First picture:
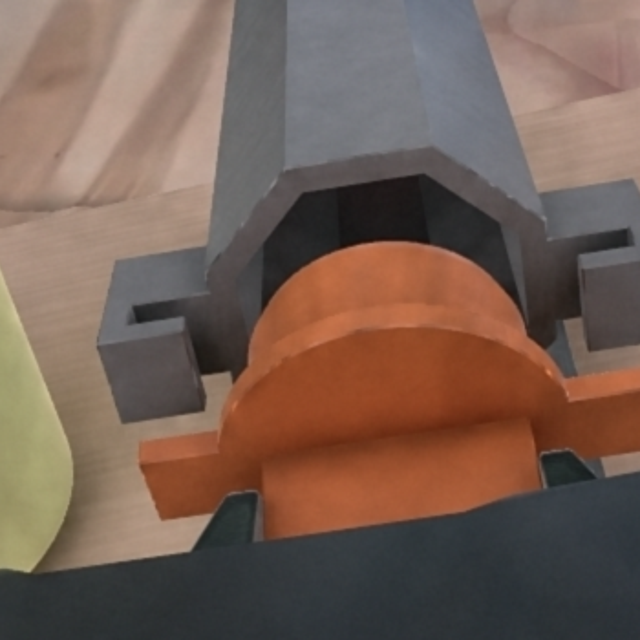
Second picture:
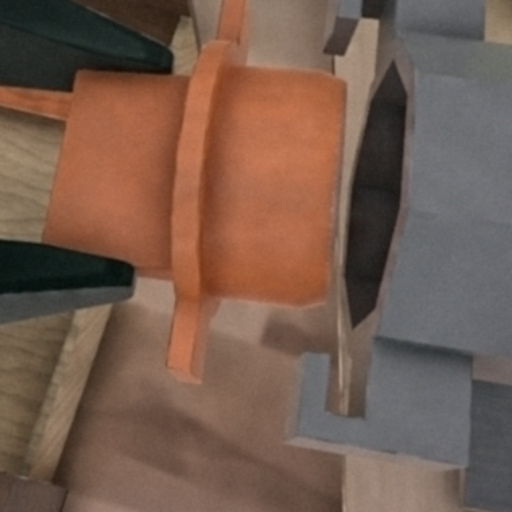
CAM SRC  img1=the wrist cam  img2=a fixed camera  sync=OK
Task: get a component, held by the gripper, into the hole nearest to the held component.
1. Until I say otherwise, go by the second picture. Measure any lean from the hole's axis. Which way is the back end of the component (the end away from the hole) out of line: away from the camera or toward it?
Away from the camera
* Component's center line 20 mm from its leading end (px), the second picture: (212, 180)
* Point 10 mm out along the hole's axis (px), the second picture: (308, 186)
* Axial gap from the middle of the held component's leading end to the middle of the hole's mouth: 5 mm
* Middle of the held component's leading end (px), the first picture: (386, 339)
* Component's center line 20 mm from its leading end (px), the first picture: (397, 445)

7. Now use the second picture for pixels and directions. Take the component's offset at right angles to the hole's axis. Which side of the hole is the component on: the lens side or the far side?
the far side
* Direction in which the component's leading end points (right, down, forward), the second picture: [0.95, 0.08, -0.30]
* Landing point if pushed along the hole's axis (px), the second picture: (370, 196)
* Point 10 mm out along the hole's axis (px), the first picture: (389, 346)
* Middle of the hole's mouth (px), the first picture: (385, 307)
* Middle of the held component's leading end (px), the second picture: (337, 191)
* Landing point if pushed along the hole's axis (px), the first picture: (384, 319)
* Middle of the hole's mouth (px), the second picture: (372, 195)

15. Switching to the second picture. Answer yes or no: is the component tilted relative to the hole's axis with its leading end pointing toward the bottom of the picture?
No

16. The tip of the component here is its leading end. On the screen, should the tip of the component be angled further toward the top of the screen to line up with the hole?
No

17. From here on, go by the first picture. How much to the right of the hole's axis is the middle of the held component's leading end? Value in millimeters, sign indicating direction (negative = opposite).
0

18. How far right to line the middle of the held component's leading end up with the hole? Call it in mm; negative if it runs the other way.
0

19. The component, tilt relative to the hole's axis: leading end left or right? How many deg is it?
0°
